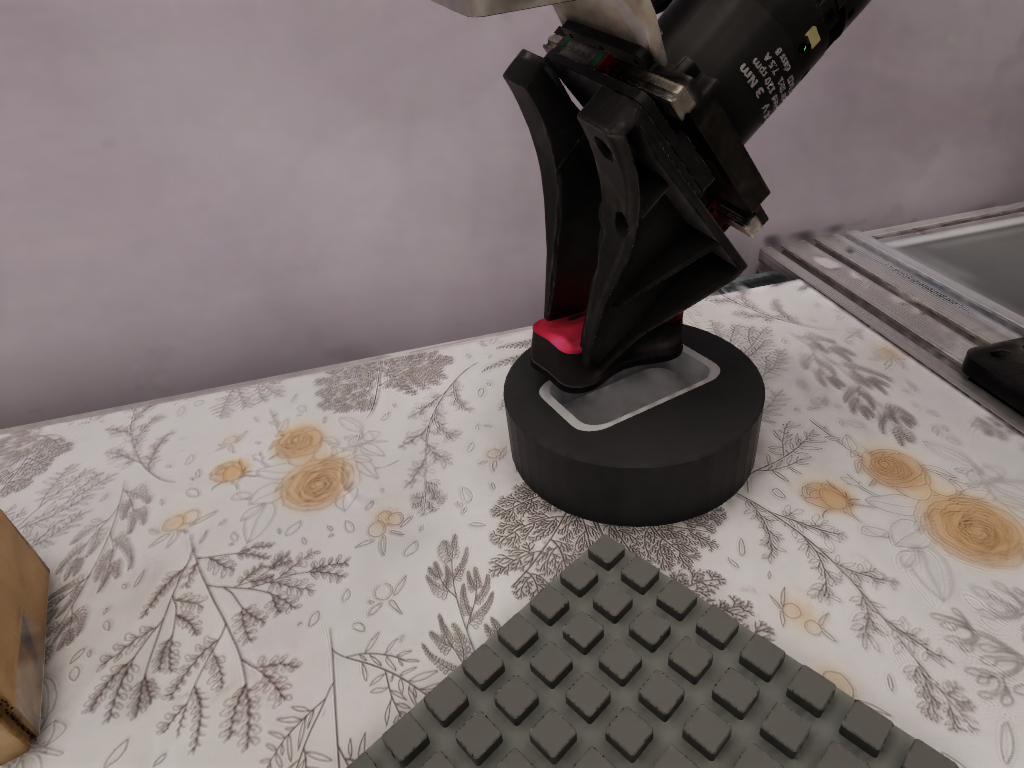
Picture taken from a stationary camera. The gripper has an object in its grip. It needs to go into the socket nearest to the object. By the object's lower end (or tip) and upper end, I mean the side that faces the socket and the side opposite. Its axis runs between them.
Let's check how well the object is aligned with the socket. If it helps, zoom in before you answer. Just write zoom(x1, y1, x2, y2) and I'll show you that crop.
zoom(400, 230, 790, 620)
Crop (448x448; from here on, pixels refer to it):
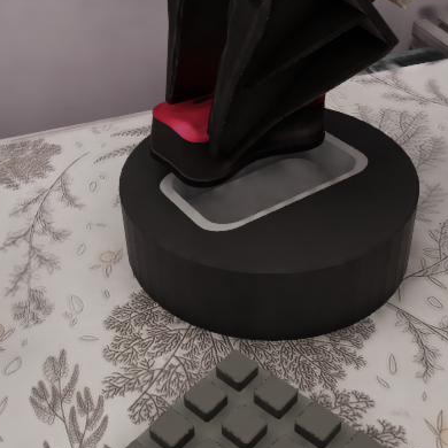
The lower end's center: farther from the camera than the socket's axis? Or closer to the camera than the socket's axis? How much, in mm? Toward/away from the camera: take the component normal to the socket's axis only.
farther, 8.3 mm
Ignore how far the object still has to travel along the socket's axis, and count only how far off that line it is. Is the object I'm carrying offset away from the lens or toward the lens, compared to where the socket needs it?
It's offset away from the lens.
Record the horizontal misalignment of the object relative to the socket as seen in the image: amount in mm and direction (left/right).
11.3 mm left
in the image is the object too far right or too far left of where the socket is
too far left
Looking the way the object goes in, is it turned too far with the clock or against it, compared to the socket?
Against it
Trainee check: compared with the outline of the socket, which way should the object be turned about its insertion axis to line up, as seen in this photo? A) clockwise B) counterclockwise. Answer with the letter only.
A
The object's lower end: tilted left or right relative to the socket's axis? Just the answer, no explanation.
left
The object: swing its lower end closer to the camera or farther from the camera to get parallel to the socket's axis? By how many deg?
farther, 2 degrees
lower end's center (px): x=237, y=145
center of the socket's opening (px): x=263, y=172
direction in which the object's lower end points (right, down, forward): [0.01, 0.83, 0.56]
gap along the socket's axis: 8.6 mm
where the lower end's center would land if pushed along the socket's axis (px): x=237, y=161
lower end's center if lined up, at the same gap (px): x=263, y=155
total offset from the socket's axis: 14.0 mm
